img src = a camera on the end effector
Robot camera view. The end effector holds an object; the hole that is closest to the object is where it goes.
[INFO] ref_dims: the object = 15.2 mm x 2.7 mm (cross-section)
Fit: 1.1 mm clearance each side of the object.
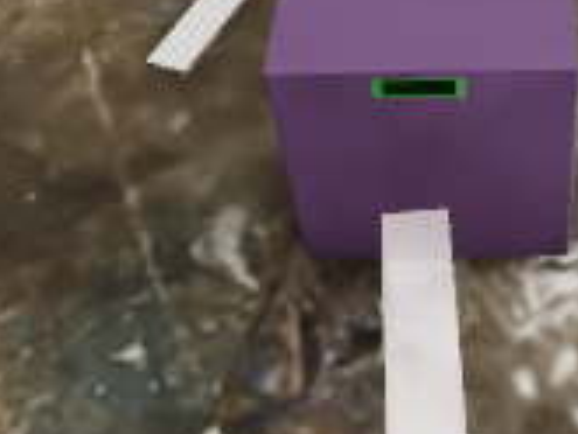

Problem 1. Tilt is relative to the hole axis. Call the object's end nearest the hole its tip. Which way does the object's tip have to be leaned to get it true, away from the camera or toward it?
Toward
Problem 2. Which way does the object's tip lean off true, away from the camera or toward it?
Away
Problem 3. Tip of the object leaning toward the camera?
No
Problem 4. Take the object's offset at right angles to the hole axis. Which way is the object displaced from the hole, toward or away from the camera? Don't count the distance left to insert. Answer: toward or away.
away
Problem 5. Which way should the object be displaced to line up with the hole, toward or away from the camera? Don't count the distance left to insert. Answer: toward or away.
toward
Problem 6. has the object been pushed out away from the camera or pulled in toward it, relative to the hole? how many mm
pushed out away from the camera, 20 mm
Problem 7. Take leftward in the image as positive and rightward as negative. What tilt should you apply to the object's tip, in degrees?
-4°
